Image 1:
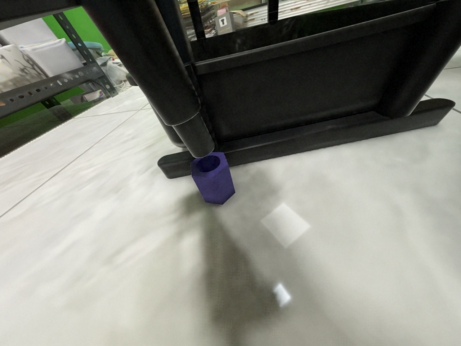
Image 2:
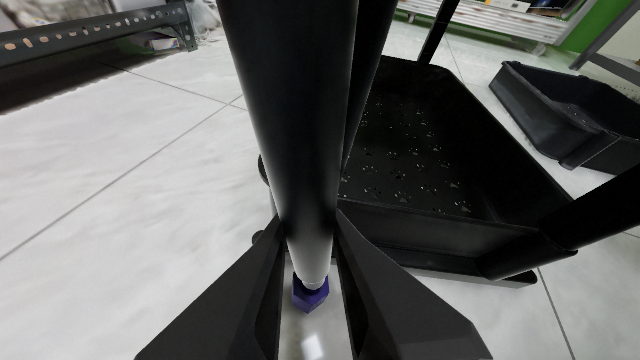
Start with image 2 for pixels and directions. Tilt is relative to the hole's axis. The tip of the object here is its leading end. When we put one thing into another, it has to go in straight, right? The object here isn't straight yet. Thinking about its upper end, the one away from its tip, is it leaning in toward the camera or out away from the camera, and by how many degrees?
In toward the camera, 3.9 degrees.
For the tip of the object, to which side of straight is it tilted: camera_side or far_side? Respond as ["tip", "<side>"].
["tip", "far_side"]
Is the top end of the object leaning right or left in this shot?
Left.
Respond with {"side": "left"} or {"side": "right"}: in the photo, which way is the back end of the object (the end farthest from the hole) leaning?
{"side": "left"}
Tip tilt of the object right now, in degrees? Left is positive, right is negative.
-6.9°
